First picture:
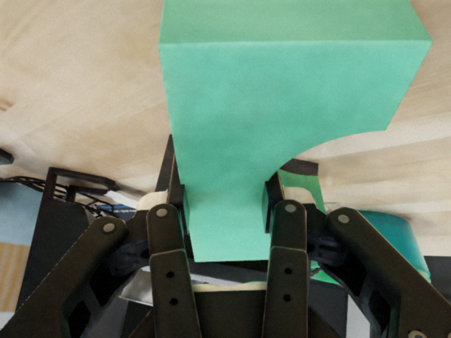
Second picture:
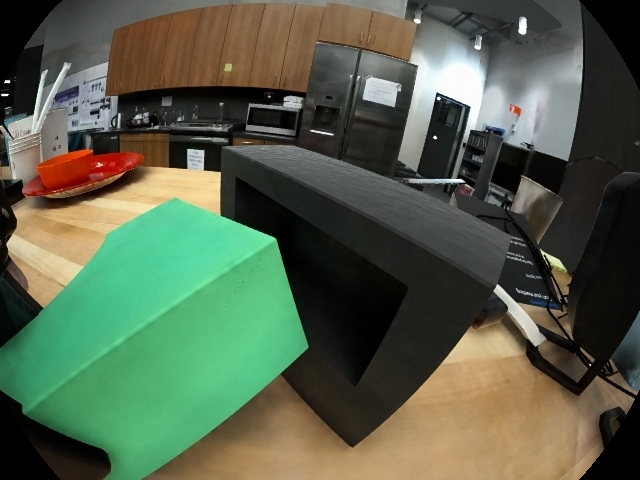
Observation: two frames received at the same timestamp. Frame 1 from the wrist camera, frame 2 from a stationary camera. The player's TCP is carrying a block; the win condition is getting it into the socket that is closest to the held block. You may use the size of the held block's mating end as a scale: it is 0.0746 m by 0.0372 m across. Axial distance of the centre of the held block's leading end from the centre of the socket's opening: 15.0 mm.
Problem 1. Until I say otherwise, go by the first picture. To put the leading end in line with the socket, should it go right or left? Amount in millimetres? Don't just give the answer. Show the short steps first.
Leading end at [253, 232], socket at [227, 232]
Gap along the axis ≈ 15.0 mm
Pushed straight in, it lands at [249, 237]
Its miss has a component of 22.3 px right
Scale that way ≈ 1.47 px/mm
Offset = 22.3 / 1.47 = 15.2 mm
Answer: 15.2 mm left

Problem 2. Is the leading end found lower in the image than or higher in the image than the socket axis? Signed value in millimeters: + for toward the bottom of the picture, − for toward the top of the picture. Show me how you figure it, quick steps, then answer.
Leading end at [253, 232], socket at [227, 232]
Gap along the axis ≈ 15.0 mm
Pushed straight in, it lands at [249, 237]
Its miss has a component of 4.2 px toward the bottom of the picture
Scale that way ≈ 1.47 px/mm
Offset = 4.2 / 1.47 = 2.9 mm
Answer: 2.9

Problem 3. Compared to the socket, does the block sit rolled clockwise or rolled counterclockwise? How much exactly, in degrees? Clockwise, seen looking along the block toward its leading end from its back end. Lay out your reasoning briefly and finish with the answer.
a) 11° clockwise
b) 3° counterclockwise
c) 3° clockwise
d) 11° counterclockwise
Across its leading end, its midline runs from [195, 234] to [311, 231]
Matched to the socket, that would run from [196, 224] to [312, 241]
So it's rolled about 11° counterclockwise
Answer: d

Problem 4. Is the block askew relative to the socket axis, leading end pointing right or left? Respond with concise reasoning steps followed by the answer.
Leading end at [253, 232]
50 mm back along its center line: [260, 190]
If it were straight, that would be at [270, 212]
The difference has a component of 8.6 px left
At about 1.9 px/mm, that's 8.6 / 1.9 = 4.5 mm
Its back end leans asin(4.5 / 50) = 5° that way, so its leading end points right
Answer: right

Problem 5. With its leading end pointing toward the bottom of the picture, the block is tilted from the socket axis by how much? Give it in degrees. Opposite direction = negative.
14

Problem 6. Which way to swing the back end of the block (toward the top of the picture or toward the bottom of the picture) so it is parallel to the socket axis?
down
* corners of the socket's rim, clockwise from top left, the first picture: [176, 192], [288, 214], [281, 275], [162, 253]
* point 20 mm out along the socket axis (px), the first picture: [230, 226]
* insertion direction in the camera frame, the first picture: [-0.10, 0.37, 0.92]
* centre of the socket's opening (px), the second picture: [284, 269]
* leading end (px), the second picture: [223, 256]
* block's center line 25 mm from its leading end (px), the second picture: [163, 295]
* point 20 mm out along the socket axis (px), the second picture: [229, 288]
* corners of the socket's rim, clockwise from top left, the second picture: [235, 175], [409, 287], [355, 387], [234, 260]
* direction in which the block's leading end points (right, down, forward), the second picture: [0.66, -0.47, 0.59]
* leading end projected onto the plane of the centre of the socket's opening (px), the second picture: [260, 246]
